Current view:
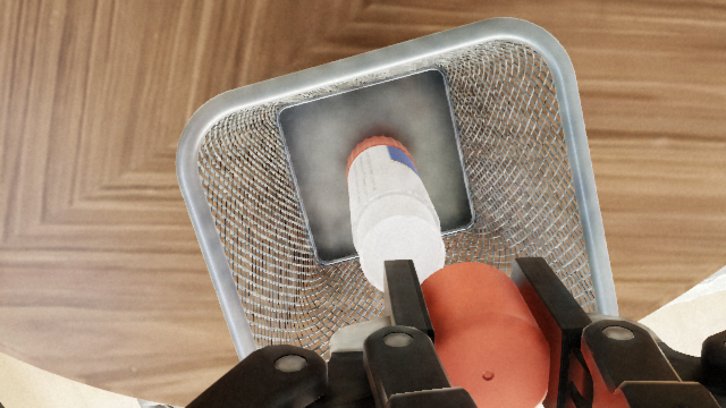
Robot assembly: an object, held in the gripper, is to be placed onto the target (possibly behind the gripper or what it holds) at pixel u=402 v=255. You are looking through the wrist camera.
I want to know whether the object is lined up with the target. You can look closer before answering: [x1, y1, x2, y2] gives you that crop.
[330, 148, 590, 408]
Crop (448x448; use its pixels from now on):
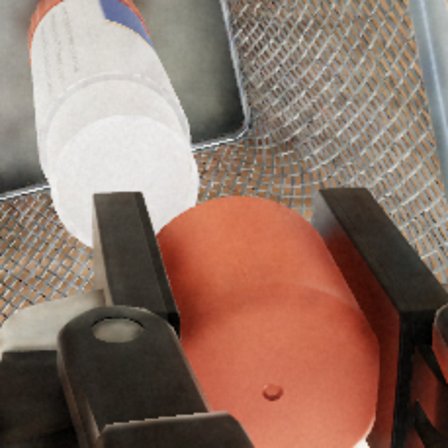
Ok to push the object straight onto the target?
Not yet. Shift the object 10.0 mm to the left and 6.9 mm toward the viewer. Then push it straight on.
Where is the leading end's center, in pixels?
(233, 288)
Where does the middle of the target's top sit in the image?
(124, 185)
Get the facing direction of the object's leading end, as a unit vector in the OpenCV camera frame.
[-0.04, -0.31, 0.95]
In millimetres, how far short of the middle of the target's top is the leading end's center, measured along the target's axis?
30.3 mm
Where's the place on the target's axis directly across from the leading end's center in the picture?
(146, 266)
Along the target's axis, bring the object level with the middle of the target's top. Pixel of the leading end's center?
(199, 204)
